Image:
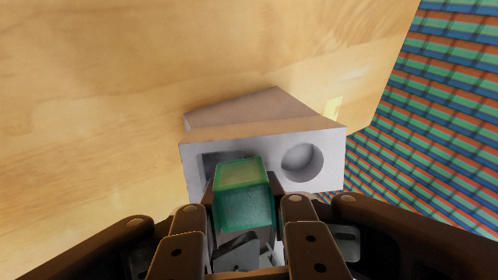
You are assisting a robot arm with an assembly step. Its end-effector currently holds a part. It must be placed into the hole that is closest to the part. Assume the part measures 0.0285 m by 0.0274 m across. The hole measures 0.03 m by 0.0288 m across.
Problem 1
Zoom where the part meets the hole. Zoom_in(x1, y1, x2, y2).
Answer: zoom_in(160, 100, 300, 240)
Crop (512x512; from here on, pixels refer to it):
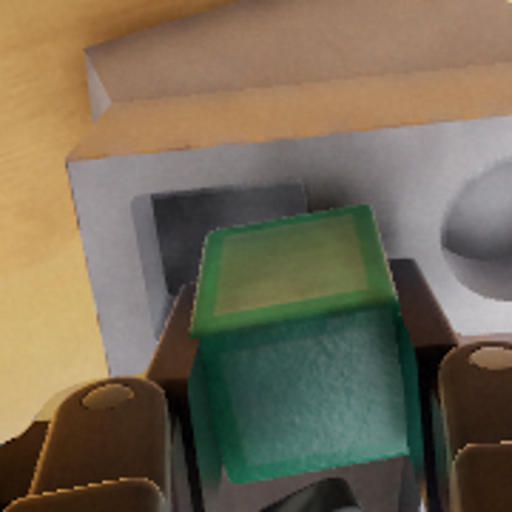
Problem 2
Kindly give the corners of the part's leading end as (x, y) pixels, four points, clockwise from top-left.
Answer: (203, 229), (371, 200), (391, 332), (236, 359)
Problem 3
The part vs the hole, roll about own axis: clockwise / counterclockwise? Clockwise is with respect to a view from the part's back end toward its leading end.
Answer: counterclockwise
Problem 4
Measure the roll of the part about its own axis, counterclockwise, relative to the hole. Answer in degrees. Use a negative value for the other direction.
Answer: 4
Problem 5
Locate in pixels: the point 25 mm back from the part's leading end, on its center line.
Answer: (308, 378)
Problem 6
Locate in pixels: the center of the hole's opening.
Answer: (227, 262)
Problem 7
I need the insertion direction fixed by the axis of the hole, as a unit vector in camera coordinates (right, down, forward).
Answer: [-0.07, -0.29, 0.95]
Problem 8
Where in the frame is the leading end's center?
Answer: (301, 283)
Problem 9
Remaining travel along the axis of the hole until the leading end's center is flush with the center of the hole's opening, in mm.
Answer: 3.3 mm
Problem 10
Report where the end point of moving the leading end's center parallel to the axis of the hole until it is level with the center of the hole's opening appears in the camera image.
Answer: (300, 274)
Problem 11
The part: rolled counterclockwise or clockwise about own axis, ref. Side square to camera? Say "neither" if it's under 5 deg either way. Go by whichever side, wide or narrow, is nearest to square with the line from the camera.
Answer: counterclockwise
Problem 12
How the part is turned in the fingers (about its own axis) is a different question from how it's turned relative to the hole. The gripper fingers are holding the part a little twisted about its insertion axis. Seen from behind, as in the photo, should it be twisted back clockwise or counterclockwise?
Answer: Clockwise
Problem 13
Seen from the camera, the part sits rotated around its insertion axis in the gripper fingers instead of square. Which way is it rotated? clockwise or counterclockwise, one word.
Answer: counterclockwise
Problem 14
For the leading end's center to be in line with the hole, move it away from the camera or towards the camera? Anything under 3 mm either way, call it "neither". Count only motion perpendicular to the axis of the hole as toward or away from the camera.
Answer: neither
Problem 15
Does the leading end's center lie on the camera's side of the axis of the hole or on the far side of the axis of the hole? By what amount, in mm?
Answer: far side, 2.2 mm
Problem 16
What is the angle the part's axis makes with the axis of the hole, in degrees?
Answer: 5 deg
